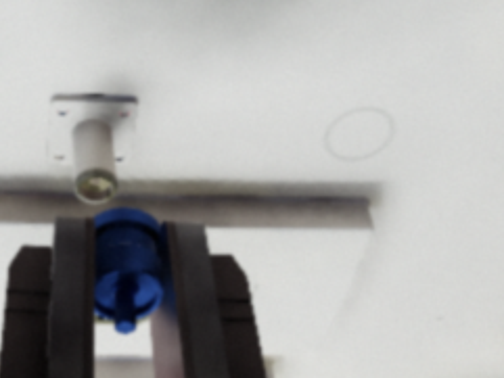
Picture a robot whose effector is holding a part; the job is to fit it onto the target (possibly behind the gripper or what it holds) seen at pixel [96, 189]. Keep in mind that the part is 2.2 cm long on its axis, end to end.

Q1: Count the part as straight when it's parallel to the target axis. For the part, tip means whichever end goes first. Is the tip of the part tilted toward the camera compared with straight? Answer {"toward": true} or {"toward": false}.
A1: {"toward": false}
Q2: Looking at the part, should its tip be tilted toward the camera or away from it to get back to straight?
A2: toward
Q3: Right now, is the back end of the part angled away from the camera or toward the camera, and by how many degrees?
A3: Toward the camera, 6 degrees
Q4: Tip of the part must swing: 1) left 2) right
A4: 1
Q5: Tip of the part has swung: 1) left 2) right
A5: 2
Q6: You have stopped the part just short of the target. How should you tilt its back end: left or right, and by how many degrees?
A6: Right, 2°
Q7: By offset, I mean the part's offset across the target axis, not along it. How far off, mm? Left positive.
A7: -4.3 mm
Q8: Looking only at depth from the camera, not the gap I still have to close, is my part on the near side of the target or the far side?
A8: It's on the near side.
